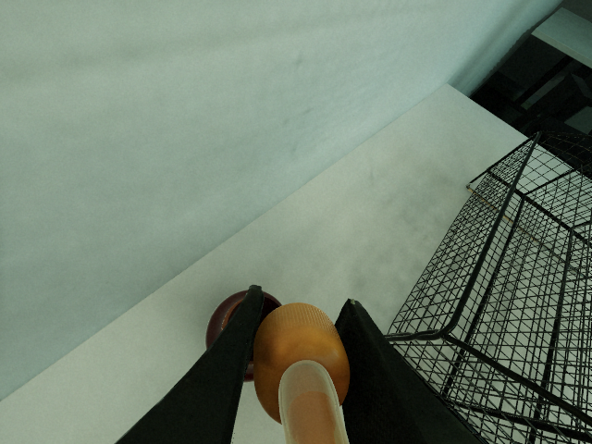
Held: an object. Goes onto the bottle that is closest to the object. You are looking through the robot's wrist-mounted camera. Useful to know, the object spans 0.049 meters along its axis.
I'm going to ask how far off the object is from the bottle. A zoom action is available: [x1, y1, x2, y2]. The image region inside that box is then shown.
[140, 184, 400, 444]
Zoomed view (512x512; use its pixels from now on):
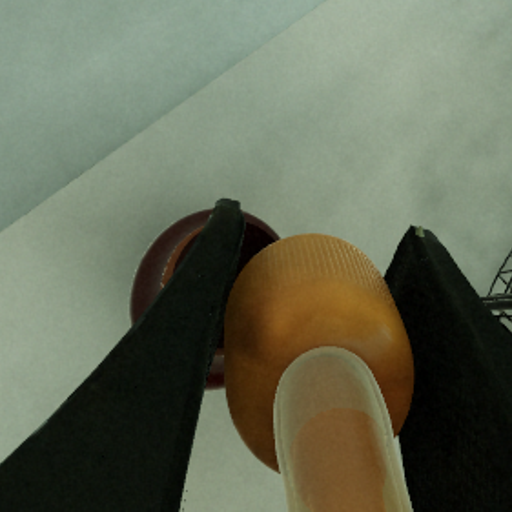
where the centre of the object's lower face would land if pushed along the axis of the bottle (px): (300, 317)
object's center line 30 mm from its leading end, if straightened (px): (358, 312)
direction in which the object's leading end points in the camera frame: [-0.11, 0.04, 0.99]
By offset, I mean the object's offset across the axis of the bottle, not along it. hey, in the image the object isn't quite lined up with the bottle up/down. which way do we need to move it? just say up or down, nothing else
up
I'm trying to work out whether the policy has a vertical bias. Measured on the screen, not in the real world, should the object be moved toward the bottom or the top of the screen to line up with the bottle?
Top
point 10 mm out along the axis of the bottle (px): (235, 276)
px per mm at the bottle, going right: 4.8
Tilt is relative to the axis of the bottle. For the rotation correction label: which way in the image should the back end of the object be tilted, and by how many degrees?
Right, 5°
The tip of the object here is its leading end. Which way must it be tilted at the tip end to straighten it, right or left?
left
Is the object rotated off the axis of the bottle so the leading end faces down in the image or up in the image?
up
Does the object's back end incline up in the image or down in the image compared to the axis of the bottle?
down
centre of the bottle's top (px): (231, 280)
